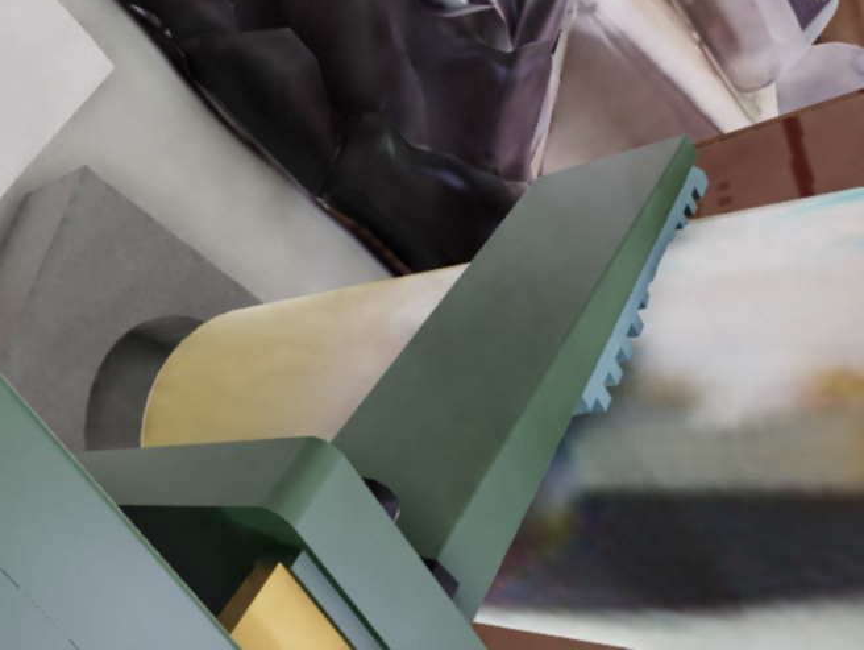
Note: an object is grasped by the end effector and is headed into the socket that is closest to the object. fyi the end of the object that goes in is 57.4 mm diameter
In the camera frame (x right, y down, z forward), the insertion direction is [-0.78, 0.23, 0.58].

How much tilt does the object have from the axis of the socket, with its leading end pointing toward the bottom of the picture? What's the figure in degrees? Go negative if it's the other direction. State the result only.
-6

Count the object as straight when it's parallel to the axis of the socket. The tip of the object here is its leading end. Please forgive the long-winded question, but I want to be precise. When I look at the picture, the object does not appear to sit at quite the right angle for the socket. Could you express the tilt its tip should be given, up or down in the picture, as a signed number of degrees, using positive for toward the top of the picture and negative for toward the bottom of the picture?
-6°

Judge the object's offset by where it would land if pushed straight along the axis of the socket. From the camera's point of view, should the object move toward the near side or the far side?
Toward the far side.

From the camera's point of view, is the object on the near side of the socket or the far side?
The near side.

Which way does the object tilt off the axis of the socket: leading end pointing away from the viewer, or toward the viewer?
away

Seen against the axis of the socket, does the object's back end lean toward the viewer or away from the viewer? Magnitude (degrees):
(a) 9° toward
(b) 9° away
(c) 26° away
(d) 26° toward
a

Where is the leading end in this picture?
(250, 441)

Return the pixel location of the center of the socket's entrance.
(190, 437)

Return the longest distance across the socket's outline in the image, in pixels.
253 px

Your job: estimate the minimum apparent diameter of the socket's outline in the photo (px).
190 px

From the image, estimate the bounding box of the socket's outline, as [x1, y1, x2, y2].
[84, 315, 276, 567]

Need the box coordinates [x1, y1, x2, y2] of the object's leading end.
[137, 314, 344, 573]

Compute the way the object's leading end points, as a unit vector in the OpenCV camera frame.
[-0.69, 0.13, 0.72]

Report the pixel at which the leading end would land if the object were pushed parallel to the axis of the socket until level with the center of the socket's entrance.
(174, 453)
